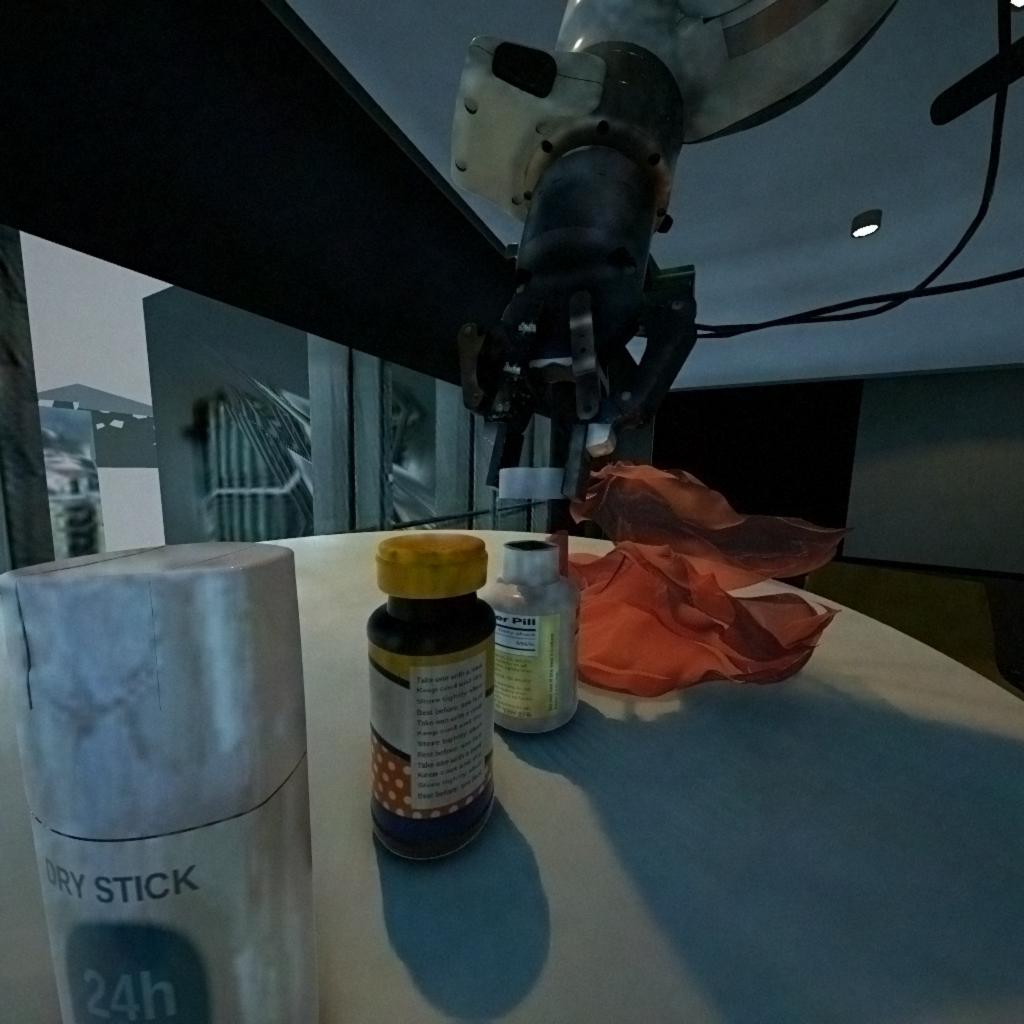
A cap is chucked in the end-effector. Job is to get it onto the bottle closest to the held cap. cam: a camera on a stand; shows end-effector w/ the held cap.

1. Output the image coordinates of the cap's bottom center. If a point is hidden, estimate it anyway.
(535, 498)
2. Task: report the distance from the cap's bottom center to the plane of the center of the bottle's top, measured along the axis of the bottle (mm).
26 mm
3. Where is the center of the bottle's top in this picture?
(530, 545)
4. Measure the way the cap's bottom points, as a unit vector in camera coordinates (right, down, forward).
[-0.01, 1.00, 0.04]
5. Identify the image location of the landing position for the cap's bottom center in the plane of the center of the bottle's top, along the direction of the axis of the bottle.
(534, 545)
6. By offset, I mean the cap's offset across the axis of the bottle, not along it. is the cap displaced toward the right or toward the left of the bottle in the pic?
toward the right
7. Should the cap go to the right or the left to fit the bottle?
It should go to the left.
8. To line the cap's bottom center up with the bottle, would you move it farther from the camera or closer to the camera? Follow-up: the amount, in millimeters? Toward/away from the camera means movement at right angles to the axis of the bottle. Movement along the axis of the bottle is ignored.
Can't tell exactly from this view: probably between 10 mm closer and 2 mm farther. I'd look again from closer, or from another side.
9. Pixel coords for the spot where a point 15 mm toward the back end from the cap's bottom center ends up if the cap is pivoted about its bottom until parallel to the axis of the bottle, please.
(535, 471)
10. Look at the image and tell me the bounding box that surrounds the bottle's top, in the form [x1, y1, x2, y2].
[503, 540, 559, 551]
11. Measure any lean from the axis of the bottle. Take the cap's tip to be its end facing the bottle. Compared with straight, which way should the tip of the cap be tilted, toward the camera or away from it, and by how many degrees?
Away from the camera, 4°
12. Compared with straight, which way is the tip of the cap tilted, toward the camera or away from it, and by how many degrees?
Toward the camera, 4°
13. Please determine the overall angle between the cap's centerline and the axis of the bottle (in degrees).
4°
